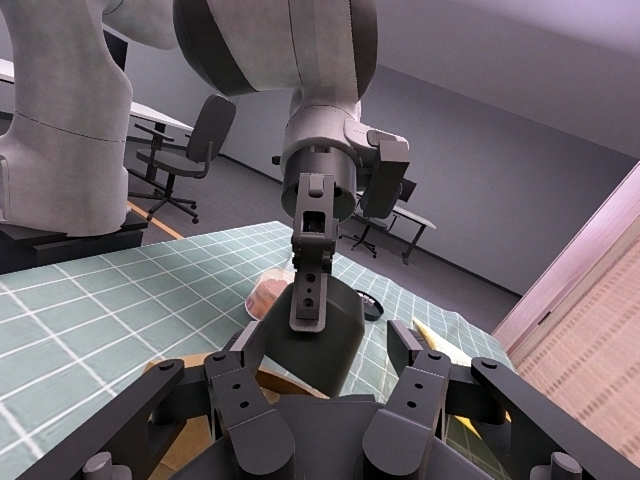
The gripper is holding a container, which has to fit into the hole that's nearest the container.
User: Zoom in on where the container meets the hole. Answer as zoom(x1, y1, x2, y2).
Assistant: zoom(130, 200, 400, 470)
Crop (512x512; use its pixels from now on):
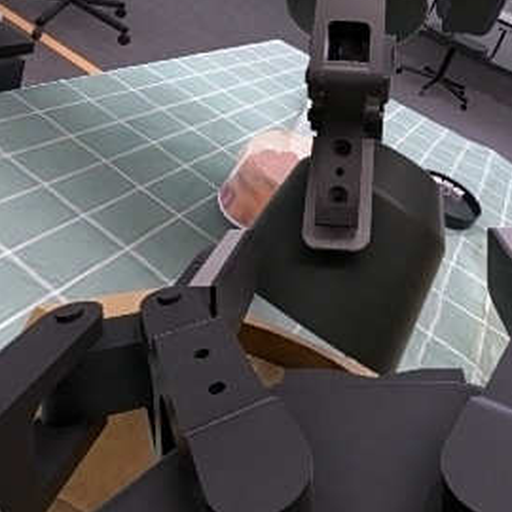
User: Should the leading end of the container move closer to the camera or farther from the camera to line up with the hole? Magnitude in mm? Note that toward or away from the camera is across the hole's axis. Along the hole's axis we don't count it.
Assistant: Unclear from this view: probably between 4 mm closer and 9 mm farther. I'd look again from closer, or from another side.
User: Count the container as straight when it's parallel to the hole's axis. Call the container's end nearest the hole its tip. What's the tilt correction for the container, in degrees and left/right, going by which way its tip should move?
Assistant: 9° right
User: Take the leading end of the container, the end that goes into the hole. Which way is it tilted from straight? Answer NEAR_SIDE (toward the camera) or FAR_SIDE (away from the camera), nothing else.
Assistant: NEAR_SIDE
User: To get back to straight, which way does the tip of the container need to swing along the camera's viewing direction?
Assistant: Away from the camera
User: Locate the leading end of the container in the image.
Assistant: [304, 319]
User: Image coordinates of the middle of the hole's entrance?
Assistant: [289, 362]
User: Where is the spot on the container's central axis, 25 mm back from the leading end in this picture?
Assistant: [339, 259]
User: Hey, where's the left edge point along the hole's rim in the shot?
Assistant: [195, 318]
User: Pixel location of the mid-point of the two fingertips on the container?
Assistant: [338, 264]
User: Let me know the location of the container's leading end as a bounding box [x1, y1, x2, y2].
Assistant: [221, 263, 392, 381]
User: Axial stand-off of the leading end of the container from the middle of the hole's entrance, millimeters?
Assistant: 15 mm
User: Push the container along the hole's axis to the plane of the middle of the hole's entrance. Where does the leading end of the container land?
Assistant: [287, 361]
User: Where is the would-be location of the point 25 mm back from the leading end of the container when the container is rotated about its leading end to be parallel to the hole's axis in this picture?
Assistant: [330, 254]
